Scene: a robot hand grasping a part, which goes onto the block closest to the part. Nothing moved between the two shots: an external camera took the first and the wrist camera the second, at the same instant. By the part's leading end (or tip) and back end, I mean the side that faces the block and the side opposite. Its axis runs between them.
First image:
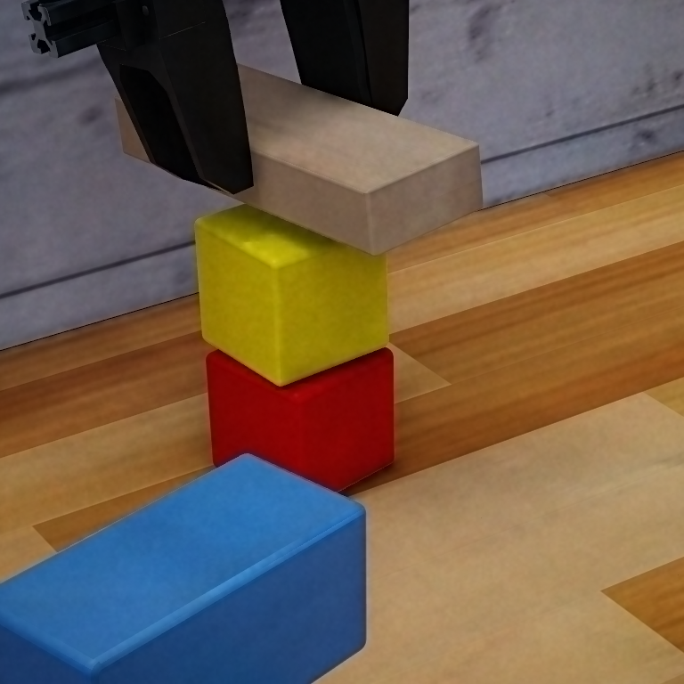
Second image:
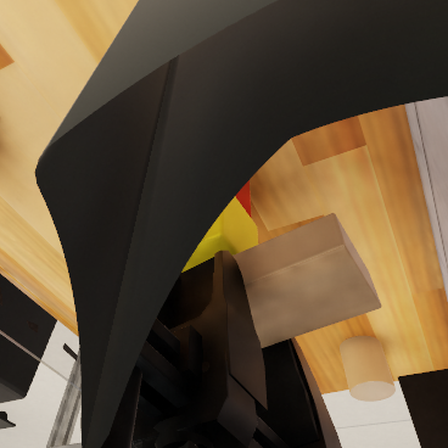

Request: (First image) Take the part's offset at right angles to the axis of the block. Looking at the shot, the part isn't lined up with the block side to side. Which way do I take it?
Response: Left
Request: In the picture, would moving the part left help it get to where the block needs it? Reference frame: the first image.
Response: Yes
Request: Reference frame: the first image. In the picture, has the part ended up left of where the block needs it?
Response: No
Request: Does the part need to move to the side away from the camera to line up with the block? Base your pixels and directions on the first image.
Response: No
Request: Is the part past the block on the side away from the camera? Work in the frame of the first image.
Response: Yes
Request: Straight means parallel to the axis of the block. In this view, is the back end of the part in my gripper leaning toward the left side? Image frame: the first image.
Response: Yes
